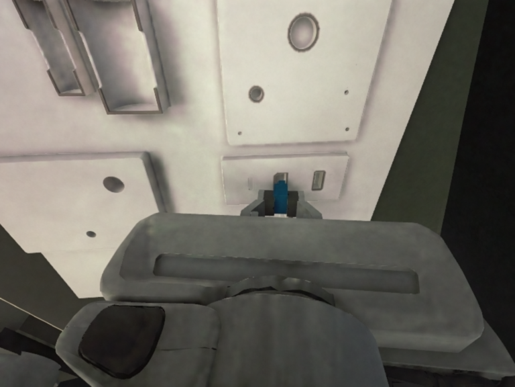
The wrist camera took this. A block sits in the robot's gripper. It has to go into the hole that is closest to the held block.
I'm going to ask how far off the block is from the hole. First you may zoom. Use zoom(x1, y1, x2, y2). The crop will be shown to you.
zoom(230, 140, 330, 240)
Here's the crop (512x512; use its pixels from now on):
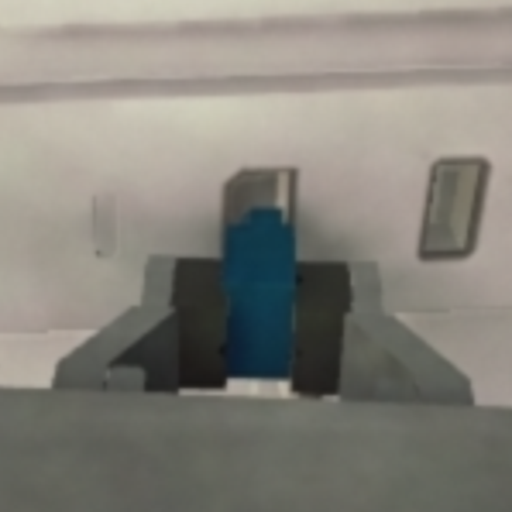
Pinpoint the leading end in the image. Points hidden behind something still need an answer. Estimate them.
[261, 245]
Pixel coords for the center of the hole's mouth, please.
[257, 219]
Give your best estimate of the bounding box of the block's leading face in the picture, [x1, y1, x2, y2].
[240, 207, 283, 281]
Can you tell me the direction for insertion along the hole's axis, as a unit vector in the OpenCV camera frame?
[-0.07, -0.58, 0.81]
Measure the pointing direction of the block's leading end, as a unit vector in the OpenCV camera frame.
[0.10, -0.59, 0.80]
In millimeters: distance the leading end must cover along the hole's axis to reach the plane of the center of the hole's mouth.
3.5 mm
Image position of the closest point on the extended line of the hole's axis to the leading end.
[260, 230]
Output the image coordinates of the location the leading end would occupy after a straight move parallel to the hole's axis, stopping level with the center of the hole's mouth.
[259, 234]
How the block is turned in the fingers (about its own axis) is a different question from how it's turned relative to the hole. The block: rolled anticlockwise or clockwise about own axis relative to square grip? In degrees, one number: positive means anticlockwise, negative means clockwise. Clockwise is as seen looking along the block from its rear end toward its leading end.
+2
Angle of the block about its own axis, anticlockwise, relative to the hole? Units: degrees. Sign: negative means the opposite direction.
+3
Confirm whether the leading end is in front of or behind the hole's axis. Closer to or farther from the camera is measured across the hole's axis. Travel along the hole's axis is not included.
Behind
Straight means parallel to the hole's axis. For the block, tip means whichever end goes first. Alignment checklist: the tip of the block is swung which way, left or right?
right
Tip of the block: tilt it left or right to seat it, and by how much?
Left by 10°
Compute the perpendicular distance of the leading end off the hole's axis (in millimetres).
3.4 mm
